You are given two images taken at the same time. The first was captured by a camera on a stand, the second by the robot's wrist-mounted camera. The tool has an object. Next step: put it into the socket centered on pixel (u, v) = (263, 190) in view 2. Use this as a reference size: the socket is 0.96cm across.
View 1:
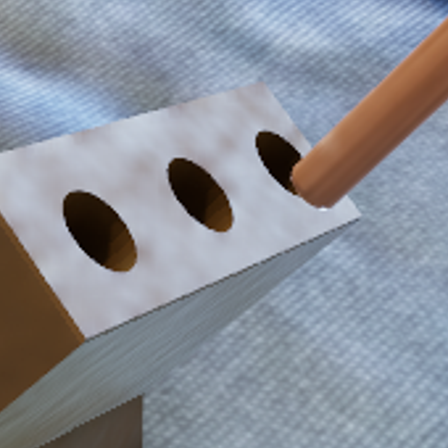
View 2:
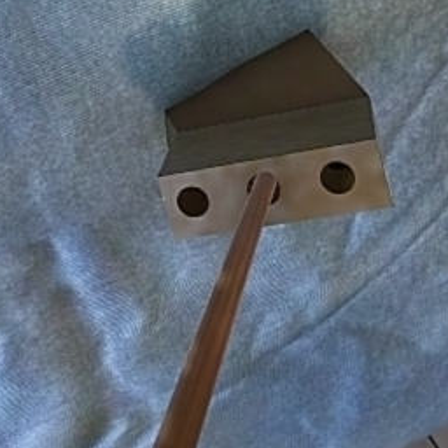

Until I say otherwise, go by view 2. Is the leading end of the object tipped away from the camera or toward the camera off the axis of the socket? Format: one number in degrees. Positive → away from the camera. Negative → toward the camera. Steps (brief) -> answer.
Leading end at (266, 178)
50 mm back along its center line: (230, 284)
If it were straight, that would be at (252, 263)
The difference has a component of 26.6 px away from the camera
At about 4.14 px/mm, that's 26.6 / 4.14 = 6.4 mm
Its tail end leans asin(6.4 / 50) = 7° that way, so its leading end points toward the camera
=> -7

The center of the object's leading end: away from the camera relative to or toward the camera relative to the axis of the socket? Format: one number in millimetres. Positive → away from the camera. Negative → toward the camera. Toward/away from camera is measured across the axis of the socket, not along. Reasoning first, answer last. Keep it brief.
View 2: leading end at (266, 178), socket at (263, 190)
View 1: leading end at (305, 194), socket at (200, 194)
Let g be the gap along the axis, d the offset away from view 2's camera, and s the offset to the right in view 2
s ≈ 0.3 mm
In view 2 it looks -3.2 mm out along the axis: 0.39 g + 0.92 d = -3.2
In view 1 it looks 8.2 mm out along the axis: 0.88 g + 0.26 d - 0.39 s = 8.2
Solving: g = 12.0 mm, d = -8.6 mm
=> -8.6

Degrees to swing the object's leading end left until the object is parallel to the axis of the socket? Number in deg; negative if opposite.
5
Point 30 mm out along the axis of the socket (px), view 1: (401, 24)
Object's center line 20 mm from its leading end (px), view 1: (444, 62)
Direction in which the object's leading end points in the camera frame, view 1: [-0.66, 0.69, 0.30]
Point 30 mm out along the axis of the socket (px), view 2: (255, 235)
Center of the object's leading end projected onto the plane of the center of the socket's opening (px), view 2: (269, 163)
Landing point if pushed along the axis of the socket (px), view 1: (226, 259)
